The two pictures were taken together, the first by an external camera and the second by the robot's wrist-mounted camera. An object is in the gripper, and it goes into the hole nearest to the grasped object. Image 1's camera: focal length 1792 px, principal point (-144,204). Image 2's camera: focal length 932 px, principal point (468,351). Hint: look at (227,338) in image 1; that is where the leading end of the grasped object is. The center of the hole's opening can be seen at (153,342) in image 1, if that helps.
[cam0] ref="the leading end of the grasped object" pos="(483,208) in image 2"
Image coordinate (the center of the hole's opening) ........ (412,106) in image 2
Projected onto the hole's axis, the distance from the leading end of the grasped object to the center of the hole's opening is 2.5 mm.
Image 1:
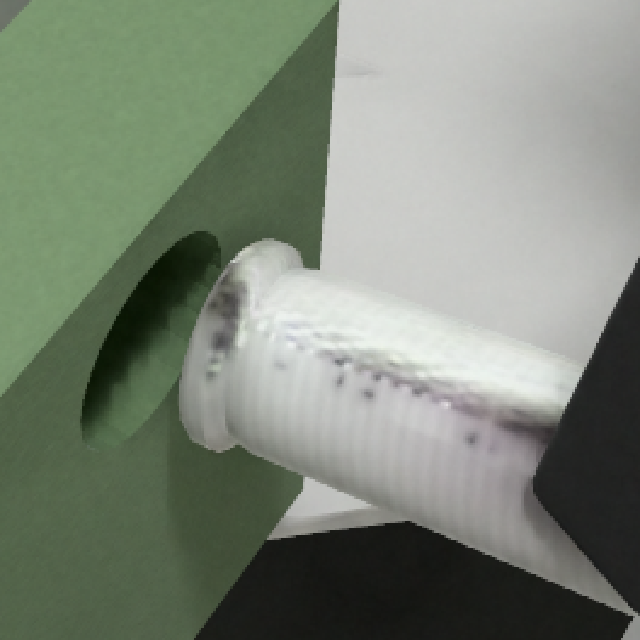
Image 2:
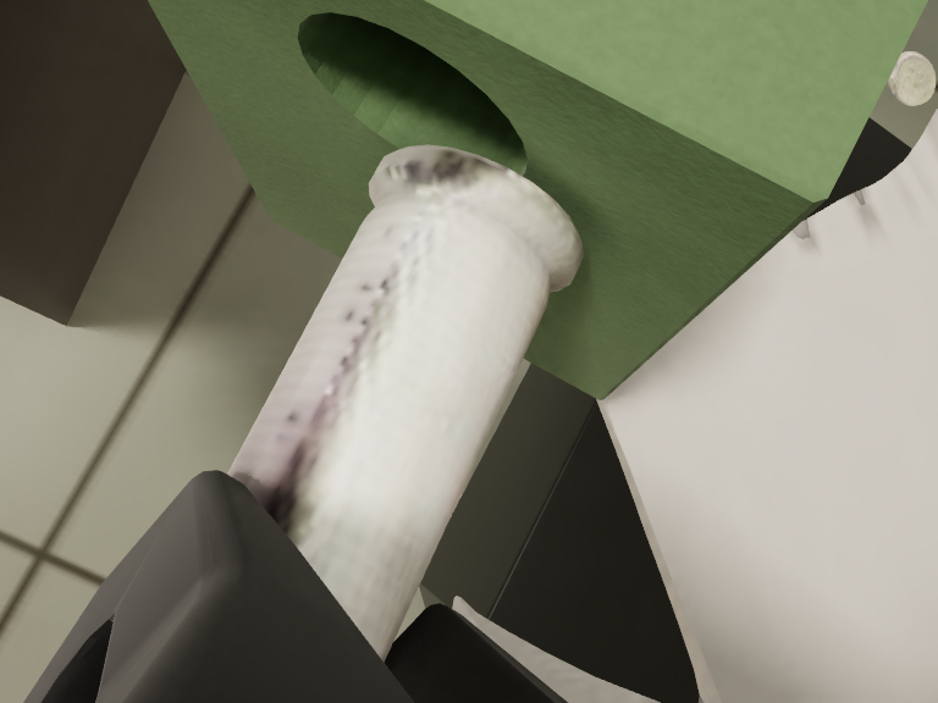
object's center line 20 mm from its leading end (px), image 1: (420,412)
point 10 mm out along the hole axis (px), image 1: (244,392)
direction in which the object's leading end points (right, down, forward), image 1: [-0.80, -0.30, 0.52]
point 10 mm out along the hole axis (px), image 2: (355,198)
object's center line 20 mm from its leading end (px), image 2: (395,391)
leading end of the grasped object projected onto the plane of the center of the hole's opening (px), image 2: (495,187)
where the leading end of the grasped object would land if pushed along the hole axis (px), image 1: (205,327)

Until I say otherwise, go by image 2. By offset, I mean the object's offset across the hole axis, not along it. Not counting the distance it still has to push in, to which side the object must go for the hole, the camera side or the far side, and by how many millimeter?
To the camera side, 6.3 mm.

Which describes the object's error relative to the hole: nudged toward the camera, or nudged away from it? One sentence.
It's nudged away from the camera.

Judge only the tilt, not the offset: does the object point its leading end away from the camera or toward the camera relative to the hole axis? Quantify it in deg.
6.2° away

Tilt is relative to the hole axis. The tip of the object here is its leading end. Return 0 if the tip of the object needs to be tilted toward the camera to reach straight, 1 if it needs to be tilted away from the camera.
0

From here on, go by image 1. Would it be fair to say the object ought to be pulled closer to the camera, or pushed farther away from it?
pulled

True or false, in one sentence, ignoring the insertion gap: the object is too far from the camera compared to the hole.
True, it is too far from the camera.
